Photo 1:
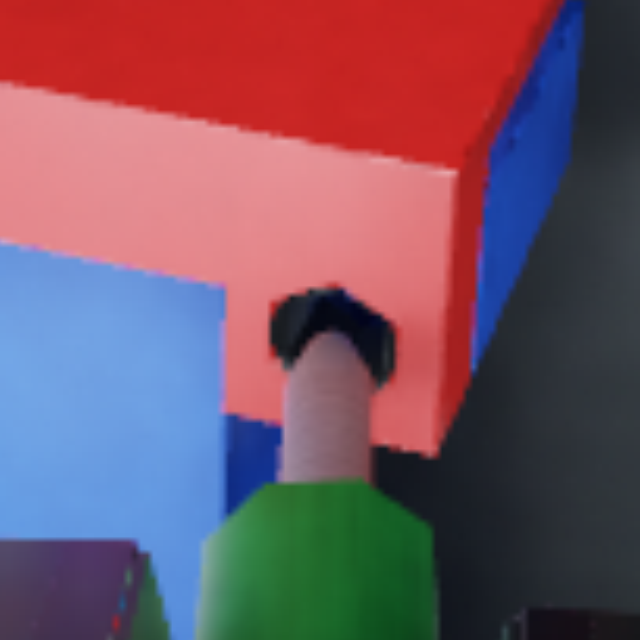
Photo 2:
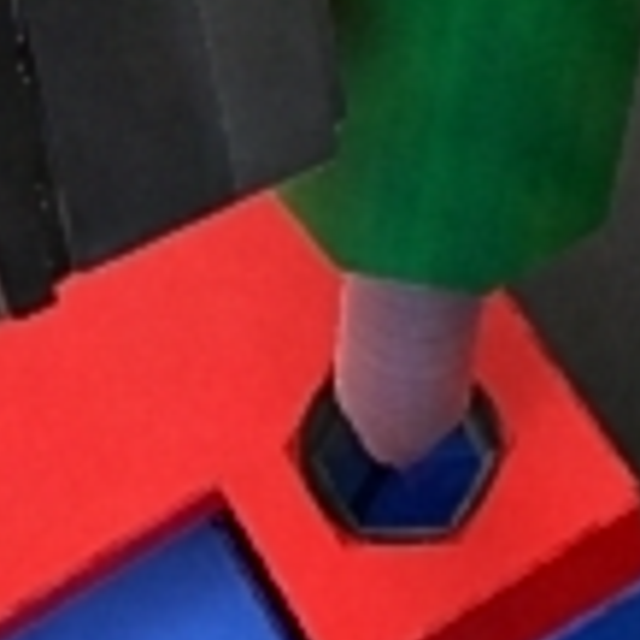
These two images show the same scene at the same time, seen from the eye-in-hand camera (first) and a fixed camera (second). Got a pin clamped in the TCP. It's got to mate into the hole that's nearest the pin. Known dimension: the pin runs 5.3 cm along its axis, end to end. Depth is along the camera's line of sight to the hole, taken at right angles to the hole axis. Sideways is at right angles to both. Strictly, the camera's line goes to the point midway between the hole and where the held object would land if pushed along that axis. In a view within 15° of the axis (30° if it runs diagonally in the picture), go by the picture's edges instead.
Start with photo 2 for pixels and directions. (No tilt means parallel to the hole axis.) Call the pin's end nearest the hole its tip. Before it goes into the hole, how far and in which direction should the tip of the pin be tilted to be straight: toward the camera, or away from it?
2.8° away from the camera
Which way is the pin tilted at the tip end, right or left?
Left
